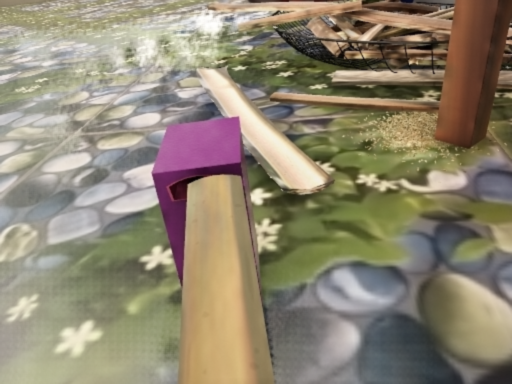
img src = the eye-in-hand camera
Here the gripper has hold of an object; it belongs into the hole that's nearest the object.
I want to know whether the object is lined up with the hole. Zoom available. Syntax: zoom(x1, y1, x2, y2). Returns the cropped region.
zoom(130, 120, 300, 290)
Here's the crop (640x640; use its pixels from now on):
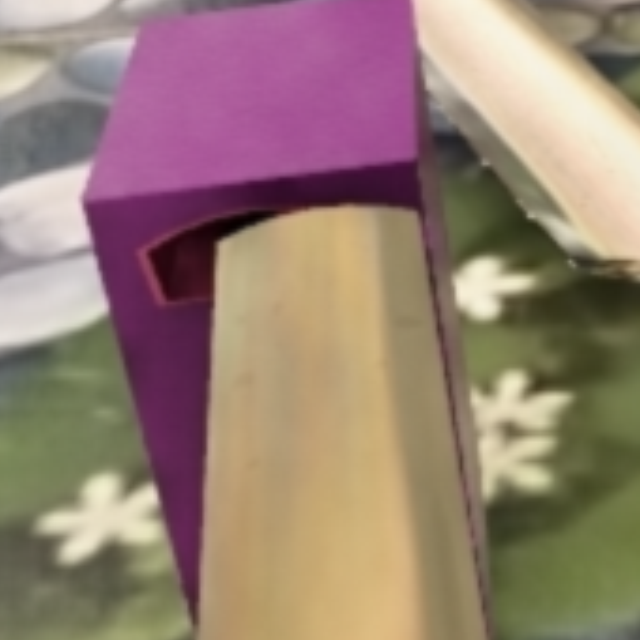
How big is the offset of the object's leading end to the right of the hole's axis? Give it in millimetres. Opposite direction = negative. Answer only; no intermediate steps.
+6.3
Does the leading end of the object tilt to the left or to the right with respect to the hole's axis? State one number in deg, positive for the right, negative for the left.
-3
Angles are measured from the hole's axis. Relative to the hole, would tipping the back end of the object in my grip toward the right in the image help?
No
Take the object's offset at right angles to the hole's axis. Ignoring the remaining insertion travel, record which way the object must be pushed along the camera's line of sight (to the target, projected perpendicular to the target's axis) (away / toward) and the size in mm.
Away, 5.5 mm
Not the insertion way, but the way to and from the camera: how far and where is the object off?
5.5 mm too close to the camera
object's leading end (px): [319, 235]
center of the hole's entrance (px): [260, 250]
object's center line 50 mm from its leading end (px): [335, 516]
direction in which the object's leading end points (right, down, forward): [-0.10, -0.49, 0.86]
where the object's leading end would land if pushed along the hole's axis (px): [321, 213]
